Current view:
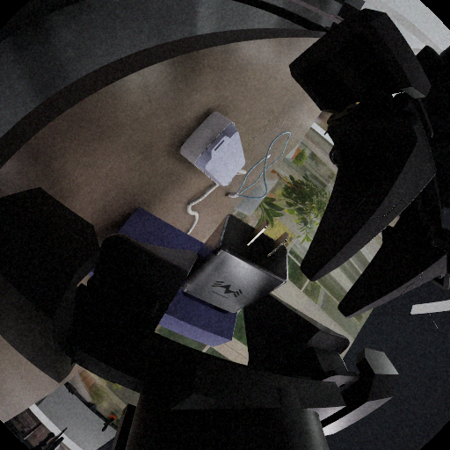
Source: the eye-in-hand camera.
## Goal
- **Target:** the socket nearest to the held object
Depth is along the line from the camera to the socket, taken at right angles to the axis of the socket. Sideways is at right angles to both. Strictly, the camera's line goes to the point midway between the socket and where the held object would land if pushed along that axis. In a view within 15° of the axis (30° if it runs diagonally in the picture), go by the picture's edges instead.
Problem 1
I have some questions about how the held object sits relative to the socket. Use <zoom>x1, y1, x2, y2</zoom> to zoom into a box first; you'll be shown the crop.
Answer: <zoom>90, 210, 290, 410</zoom>
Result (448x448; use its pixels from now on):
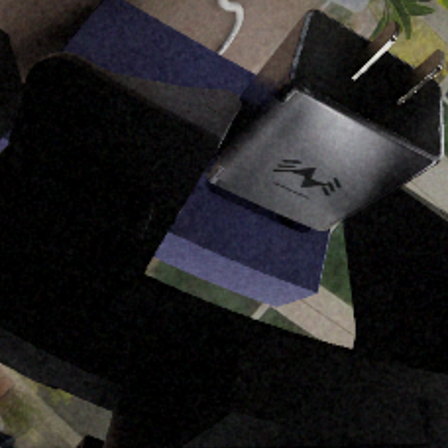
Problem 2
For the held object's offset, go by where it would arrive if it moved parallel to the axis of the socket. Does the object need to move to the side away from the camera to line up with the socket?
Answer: Yes
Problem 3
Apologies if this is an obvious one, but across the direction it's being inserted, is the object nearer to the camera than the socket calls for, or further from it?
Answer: nearer
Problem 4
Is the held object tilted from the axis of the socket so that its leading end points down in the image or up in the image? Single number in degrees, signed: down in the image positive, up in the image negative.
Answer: -1
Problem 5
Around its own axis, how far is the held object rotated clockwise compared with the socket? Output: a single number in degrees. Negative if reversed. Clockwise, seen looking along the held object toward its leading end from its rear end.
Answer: -1
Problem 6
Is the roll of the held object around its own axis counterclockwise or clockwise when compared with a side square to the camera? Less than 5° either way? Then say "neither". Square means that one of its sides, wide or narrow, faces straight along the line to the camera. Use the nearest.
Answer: Counterclockwise
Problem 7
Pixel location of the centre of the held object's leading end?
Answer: [275, 171]
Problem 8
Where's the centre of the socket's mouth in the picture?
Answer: [266, 181]
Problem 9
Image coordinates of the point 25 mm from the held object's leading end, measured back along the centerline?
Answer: [317, 136]
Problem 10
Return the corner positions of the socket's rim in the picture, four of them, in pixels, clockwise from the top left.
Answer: [226, 127], [322, 174], [309, 236], [202, 187]
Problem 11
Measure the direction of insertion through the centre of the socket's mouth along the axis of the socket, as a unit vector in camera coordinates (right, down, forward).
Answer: [-0.48, 0.61, 0.63]
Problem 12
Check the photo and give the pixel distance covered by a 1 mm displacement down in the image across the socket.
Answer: 2.7
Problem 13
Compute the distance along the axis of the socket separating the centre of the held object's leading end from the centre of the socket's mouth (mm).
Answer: 27.7
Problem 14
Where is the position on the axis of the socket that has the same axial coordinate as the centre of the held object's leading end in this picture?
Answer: [302, 149]
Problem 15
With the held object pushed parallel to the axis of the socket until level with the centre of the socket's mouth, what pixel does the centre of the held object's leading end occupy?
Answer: [241, 201]
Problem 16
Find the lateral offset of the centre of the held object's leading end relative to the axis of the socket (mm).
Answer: 14.1
